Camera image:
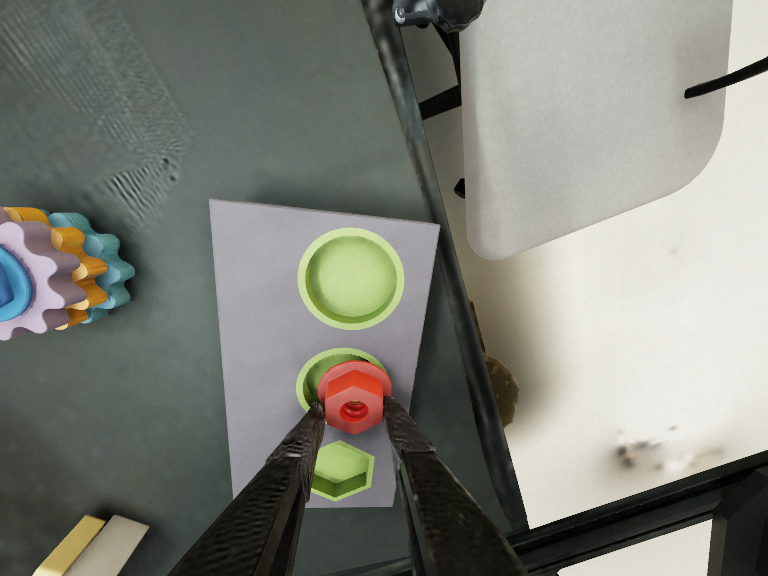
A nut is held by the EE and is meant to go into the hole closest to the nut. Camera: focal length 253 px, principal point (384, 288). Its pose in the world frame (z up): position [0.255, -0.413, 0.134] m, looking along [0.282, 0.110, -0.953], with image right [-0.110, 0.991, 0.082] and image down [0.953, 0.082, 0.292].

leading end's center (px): (355, 389)
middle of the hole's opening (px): (343, 388)
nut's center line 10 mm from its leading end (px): (354, 406)
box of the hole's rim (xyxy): [302, 353, 383, 421]
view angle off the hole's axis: 39 degrees
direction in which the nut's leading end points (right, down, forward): [-0.07, -0.37, 0.93]
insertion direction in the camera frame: [-0.08, -0.29, 0.95]
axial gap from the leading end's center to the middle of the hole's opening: 2 mm

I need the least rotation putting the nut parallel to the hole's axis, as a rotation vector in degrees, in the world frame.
[0, -5, 0]

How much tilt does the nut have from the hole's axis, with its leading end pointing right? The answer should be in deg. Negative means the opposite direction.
0

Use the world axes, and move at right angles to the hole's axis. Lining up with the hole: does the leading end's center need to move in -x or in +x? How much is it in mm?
+x, 2 mm

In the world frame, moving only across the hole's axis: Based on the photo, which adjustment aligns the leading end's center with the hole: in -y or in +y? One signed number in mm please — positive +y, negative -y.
-6

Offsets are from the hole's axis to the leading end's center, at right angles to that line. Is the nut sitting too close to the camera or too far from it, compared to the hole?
Too close

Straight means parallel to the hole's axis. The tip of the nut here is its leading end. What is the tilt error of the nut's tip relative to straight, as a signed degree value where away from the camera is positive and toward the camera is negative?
-5°

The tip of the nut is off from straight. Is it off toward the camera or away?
toward

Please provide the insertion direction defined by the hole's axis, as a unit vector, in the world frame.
[0.00, 0.00, -1.00]

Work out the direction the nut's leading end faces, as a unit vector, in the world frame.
[-0.09, 0.00, -1.00]
